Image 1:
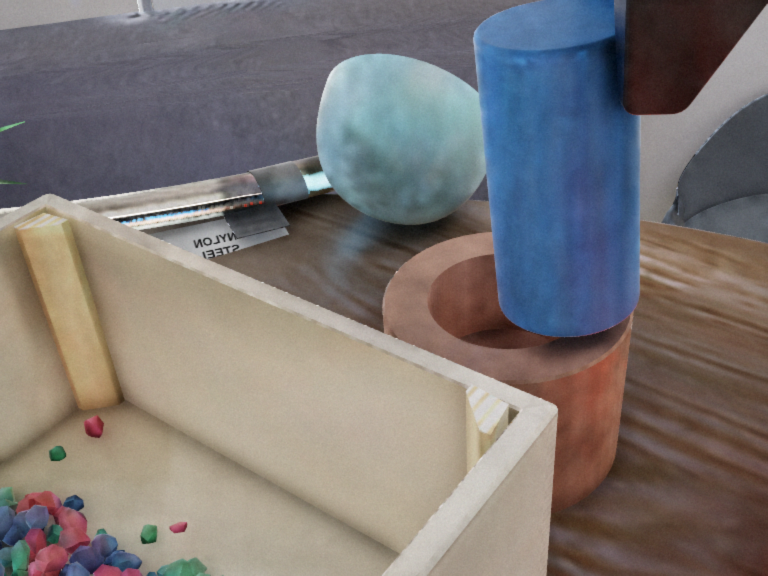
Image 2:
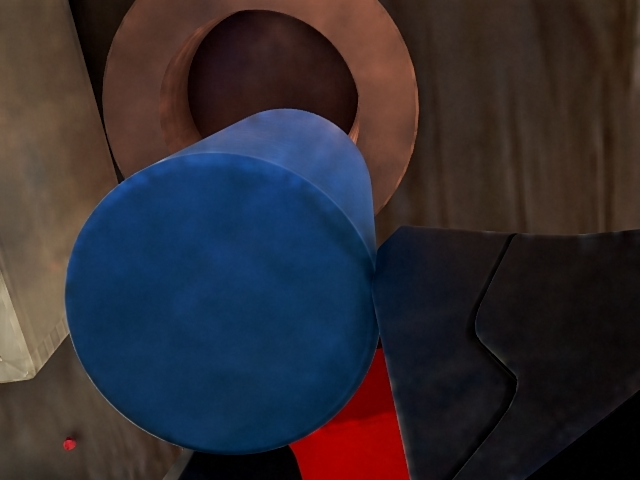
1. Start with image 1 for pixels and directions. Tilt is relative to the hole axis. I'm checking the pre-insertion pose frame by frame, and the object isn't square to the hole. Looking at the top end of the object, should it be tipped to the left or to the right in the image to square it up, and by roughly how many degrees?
To the right, about 6°
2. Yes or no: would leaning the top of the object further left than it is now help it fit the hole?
no
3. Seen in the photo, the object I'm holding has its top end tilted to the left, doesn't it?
Yes
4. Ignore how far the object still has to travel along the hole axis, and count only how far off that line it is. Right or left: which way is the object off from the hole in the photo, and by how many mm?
Right, 13.3 mm
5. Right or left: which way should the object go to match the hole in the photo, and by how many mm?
Left, 13.3 mm
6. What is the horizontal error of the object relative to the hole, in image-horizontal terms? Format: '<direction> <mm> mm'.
right 13.3 mm
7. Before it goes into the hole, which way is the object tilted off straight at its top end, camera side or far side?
Far side
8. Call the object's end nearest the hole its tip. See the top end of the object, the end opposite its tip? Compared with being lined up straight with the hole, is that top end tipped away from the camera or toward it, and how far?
Away from the camera, 3 degrees.
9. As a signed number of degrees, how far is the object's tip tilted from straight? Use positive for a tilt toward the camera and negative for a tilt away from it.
+3°
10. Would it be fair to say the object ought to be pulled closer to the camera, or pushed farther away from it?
pushed
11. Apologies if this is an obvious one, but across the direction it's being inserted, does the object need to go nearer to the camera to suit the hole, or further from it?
further
